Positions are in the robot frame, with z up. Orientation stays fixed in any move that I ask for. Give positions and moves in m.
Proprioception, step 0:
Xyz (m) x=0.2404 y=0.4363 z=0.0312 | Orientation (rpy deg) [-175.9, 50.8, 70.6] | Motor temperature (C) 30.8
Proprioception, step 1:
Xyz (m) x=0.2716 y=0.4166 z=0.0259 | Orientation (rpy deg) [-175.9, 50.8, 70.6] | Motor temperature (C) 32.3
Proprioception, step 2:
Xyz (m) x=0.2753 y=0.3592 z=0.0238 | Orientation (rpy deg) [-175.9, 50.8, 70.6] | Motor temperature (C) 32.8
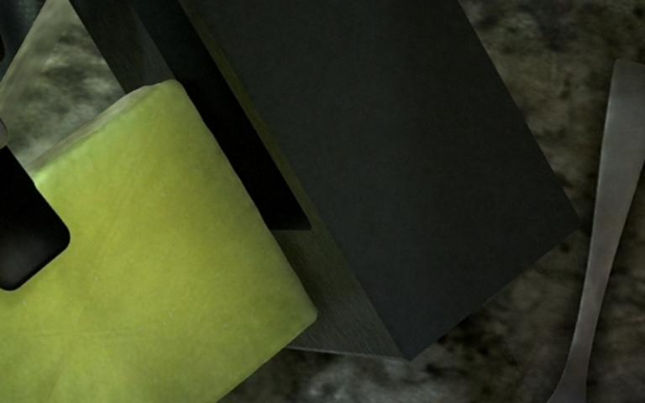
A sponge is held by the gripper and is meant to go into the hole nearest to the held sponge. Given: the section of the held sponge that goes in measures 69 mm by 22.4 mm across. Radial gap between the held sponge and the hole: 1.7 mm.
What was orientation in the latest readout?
[-175.9, 50.8, 70.6]
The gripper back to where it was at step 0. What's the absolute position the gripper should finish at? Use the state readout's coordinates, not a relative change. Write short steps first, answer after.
Now at x=0.2753 y=0.3592 z=0.0238
Move by x=-0.0349 y=0.0771 z=0.0074
x: 0.2753 - 0.0349 = 0.2404
y: 0.3592 + 0.0771 = 0.4363
z: 0.0238 + 0.0074 = 0.0312
Answer: x=0.2404 y=0.4363 z=0.0312
